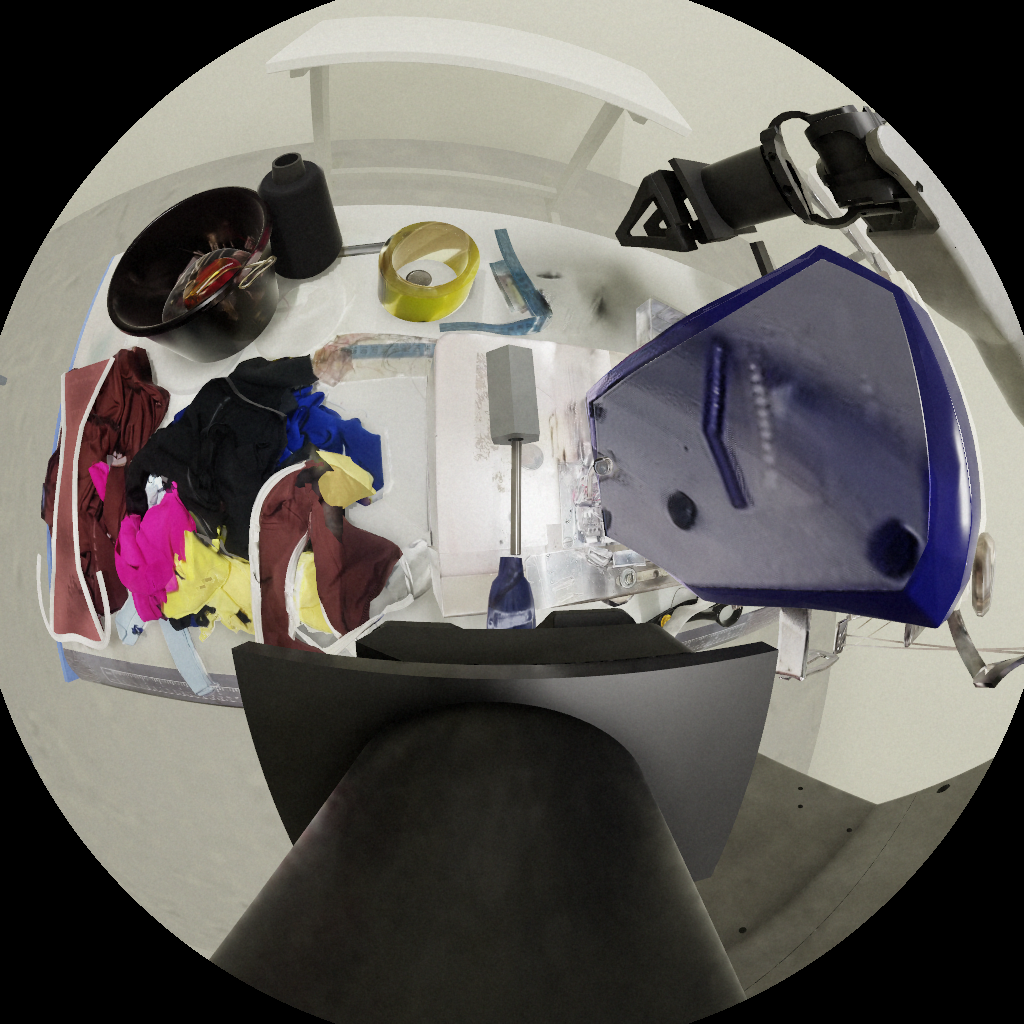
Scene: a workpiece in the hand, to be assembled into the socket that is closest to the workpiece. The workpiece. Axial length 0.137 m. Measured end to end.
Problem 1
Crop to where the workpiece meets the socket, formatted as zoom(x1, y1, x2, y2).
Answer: zoom(460, 420, 560, 520)
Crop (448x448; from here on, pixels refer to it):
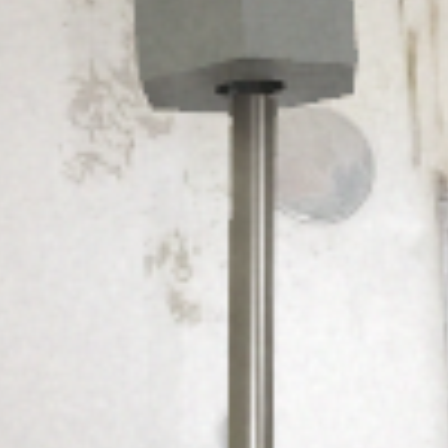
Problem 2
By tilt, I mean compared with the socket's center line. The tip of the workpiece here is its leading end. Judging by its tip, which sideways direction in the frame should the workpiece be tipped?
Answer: Left
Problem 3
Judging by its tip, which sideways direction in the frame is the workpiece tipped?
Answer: Right
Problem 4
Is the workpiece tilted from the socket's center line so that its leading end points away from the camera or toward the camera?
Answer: Away
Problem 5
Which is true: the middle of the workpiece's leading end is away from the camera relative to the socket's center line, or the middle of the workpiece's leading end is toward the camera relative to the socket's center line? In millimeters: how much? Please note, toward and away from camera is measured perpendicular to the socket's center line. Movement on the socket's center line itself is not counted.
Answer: Away, 2.4 mm
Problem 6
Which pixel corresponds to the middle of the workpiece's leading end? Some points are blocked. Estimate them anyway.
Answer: [253, 98]
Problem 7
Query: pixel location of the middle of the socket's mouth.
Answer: [250, 88]
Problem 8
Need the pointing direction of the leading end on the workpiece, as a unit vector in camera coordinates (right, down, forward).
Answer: [0.00, -0.99, 0.15]
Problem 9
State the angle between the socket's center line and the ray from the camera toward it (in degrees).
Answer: 76 degrees
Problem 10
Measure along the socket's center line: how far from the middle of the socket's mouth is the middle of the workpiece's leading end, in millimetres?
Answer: 0.5 mm
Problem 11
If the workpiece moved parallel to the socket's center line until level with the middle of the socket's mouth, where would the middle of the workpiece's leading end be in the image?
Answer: [252, 93]
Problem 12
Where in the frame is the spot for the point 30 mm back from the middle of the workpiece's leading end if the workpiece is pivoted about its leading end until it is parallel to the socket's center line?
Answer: [273, 387]
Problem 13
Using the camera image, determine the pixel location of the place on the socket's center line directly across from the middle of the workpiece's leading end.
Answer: [250, 93]
